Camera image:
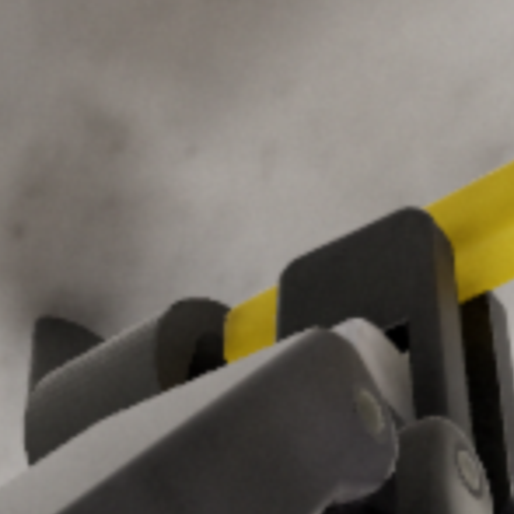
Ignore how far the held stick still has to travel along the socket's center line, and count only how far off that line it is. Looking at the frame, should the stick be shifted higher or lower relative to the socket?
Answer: Lower
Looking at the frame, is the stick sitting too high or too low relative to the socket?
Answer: Too high
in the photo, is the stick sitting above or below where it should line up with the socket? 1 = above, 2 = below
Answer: 1
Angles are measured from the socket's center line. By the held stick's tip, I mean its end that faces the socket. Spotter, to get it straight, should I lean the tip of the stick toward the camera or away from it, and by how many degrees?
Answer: Away from the camera, 14°
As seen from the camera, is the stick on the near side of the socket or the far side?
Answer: far
